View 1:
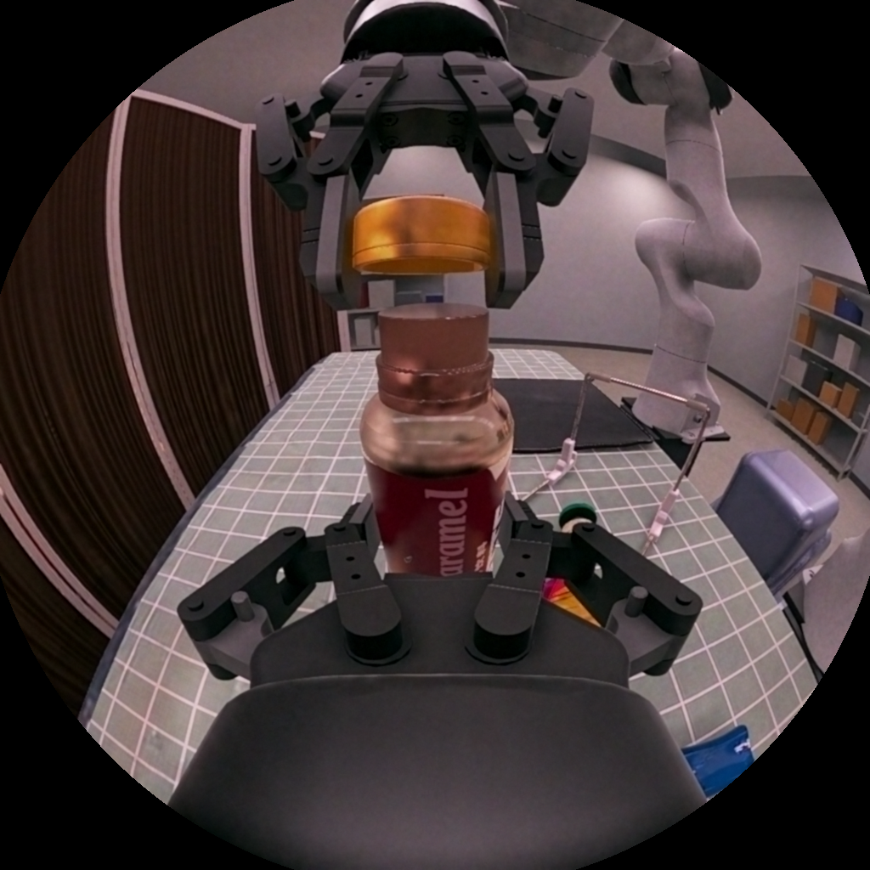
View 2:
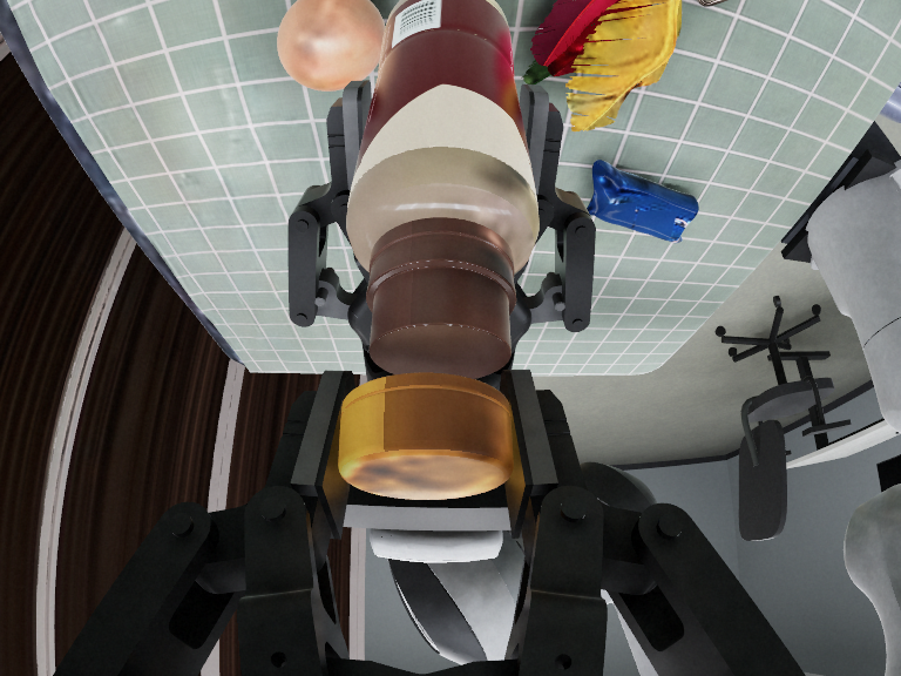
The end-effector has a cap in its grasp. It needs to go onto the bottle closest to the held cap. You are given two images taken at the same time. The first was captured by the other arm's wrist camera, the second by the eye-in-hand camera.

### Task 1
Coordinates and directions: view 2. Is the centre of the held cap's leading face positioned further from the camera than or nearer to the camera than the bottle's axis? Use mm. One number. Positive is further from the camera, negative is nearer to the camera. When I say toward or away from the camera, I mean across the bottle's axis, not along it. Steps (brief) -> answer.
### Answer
View 2: leading end at (425, 413), bottle at (440, 358)
View 1: leading end at (421, 267), bottle at (433, 308)
Let g be the gap along the axis, d the offset away from view 2's camera, and s the offset to the right in view 2
s ≈ -3.2 mm
In view 2 it looks 13.2 mm out along the axis: 0.91 g + 0.41 d + 0.01 s = 13.2
In view 1 it looks 12.7 mm out along the axis: 0.99 g - 0.13 d = 12.7
Solving: g = 13.2 mm, d = 2.9 mm
Answer: 2.9
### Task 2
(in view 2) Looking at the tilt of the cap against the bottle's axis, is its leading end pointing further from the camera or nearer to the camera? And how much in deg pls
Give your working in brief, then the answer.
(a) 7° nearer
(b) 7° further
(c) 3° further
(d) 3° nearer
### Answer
Leading end at (425, 413)
10 mm back along its center line: (425, 453)
If it were straight, that would be at (425, 454)
The difference has a component of 1.2 px nearer to the camera
At about 0.91 px/mm, that's 1.2 / 0.91 = 1.3 mm
Its rear end leans asin(1.3 / 10) = 7° that way, so its leading end points further from the camera
Answer: b
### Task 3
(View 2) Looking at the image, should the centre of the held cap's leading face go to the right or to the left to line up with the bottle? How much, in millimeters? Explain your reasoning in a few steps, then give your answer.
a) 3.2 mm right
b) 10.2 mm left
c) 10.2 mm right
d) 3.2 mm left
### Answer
Leading end at (425, 413), bottle at (440, 358)
Gap along the axis ≈ 13.2 mm
Pushed straight on, it lands at (426, 362)
Its miss has a component of 13.2 px to the left
Scale that way ≈ 4.09 px/mm
Offset = 13.2 / 4.09 = 3.2 mm
Answer: a
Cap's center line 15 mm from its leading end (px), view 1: (421, 220)
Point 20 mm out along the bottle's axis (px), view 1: (432, 245)
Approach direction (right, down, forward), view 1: [0.01, 0.86, 0.51]
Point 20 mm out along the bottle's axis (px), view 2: (439, 438)
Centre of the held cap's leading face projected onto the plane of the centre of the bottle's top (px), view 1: (422, 310)
